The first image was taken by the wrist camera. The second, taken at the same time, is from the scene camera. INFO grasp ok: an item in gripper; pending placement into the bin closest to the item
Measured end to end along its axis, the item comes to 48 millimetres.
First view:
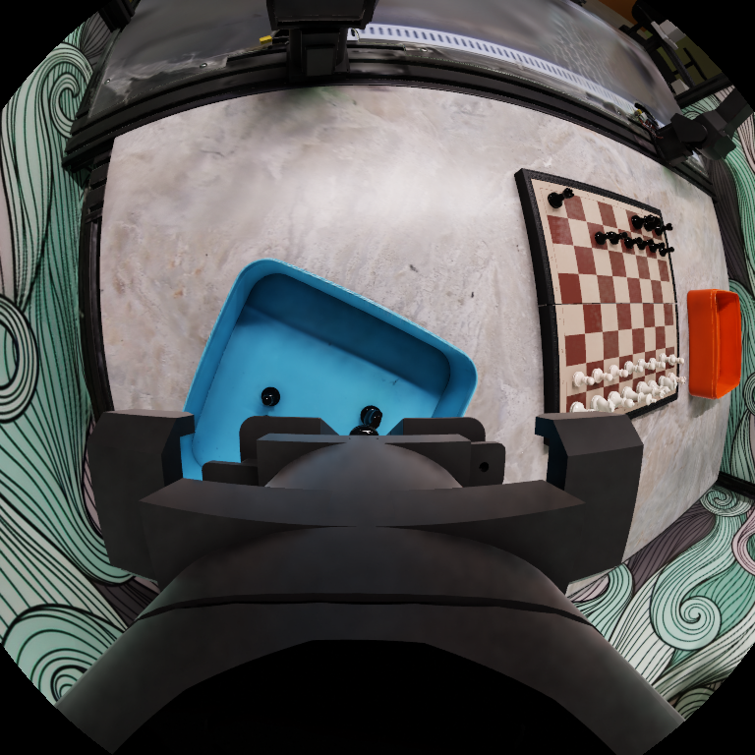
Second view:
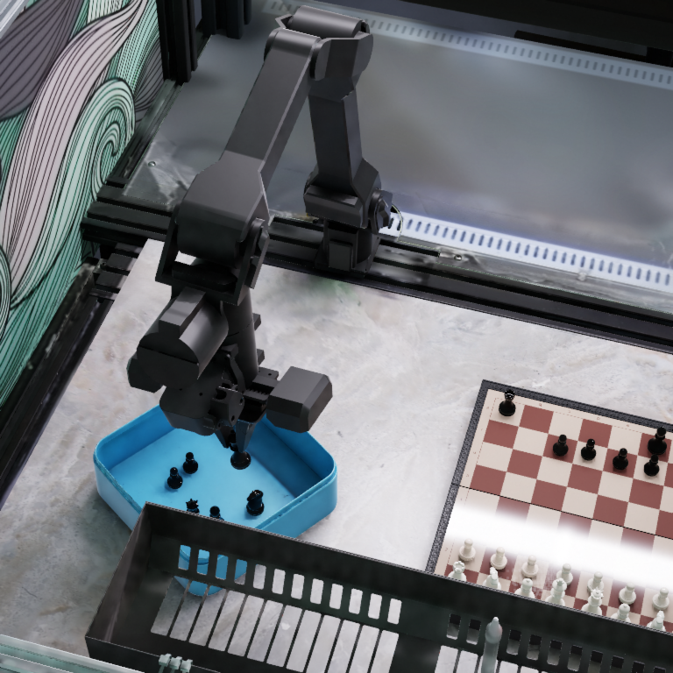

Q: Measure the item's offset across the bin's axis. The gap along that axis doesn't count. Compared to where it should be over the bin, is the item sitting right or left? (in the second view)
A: right

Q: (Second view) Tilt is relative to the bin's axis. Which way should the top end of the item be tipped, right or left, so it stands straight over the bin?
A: It should be tipped right.

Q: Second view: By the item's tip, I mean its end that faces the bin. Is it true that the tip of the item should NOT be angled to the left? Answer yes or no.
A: no

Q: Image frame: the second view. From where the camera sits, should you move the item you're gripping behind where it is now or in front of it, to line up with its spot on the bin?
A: Behind
